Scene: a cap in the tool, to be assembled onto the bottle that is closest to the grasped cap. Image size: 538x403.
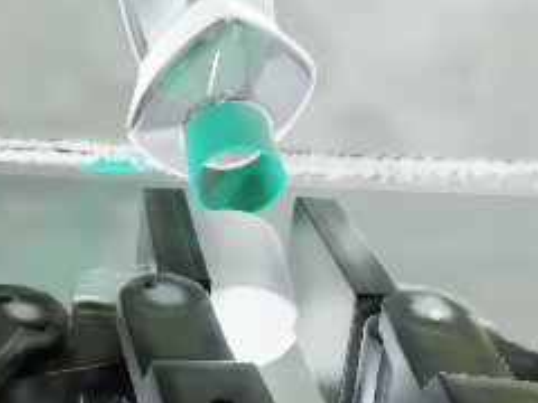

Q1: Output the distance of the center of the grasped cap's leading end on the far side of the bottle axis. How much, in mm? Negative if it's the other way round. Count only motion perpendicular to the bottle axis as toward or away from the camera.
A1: -7.8
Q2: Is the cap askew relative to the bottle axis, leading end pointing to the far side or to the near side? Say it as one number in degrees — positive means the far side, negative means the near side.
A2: -2
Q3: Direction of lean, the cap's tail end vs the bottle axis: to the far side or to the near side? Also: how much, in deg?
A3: 2 deg to the far side
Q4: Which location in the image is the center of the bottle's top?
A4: (237, 183)
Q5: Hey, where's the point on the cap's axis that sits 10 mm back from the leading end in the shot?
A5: (226, 296)
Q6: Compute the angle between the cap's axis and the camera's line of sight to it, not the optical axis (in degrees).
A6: 48
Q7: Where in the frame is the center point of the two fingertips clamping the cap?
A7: (229, 252)
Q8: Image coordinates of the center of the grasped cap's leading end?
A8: (217, 254)
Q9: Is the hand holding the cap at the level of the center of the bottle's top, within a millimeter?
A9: No
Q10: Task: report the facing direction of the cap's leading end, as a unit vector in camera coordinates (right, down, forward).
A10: [-0.01, -0.61, 0.79]
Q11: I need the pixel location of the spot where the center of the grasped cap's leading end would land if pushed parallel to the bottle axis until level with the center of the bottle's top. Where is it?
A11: (200, 161)
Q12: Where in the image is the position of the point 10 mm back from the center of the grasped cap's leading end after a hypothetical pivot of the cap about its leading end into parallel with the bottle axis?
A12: (224, 294)
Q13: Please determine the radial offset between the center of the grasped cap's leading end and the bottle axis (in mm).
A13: 10.3
